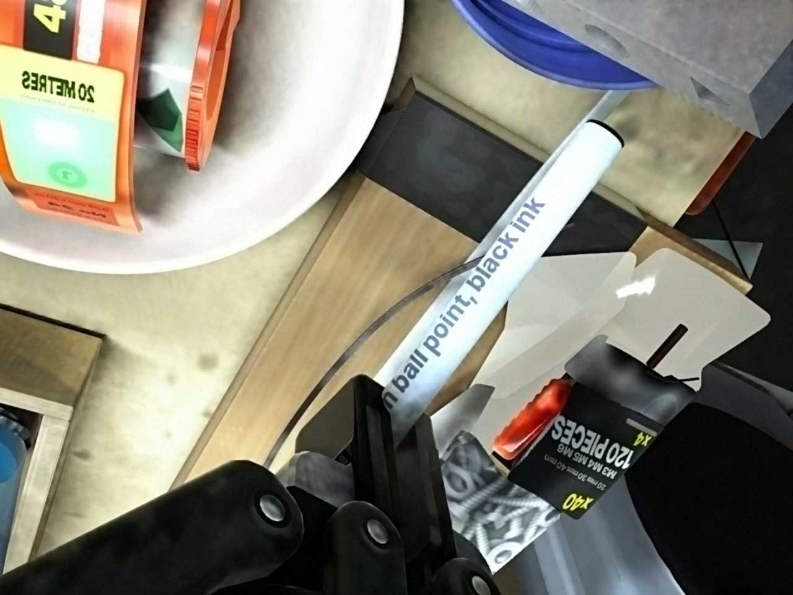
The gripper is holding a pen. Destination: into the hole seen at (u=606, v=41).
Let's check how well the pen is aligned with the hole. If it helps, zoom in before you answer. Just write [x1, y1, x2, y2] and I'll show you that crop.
[443, 0, 793, 350]
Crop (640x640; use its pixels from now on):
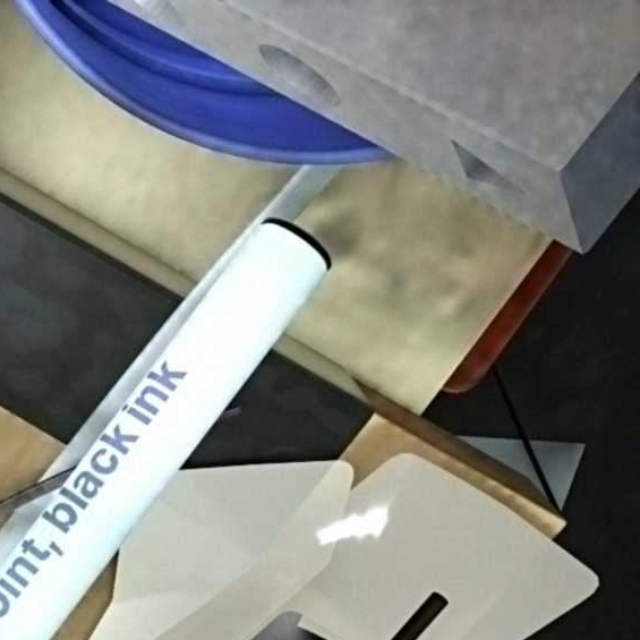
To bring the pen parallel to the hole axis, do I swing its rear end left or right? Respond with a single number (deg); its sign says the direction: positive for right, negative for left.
0
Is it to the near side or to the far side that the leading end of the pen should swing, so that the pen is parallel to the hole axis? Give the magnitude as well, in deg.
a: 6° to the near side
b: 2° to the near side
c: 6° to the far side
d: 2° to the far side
a
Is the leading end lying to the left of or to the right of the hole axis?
Right
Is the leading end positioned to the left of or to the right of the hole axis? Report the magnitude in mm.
10 mm right
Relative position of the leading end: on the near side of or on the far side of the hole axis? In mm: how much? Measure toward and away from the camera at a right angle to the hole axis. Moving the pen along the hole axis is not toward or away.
10 mm to the near side
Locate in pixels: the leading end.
(300, 239)
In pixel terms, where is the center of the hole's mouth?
(299, 75)
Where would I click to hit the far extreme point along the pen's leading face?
(292, 247)
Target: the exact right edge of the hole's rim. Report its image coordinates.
(340, 104)
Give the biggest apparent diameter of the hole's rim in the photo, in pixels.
100
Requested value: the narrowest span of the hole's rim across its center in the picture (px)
26
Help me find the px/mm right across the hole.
9.4
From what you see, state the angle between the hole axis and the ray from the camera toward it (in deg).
76
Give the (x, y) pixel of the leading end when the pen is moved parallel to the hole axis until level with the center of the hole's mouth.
(397, 112)
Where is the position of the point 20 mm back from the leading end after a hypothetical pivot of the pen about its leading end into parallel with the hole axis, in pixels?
(178, 399)
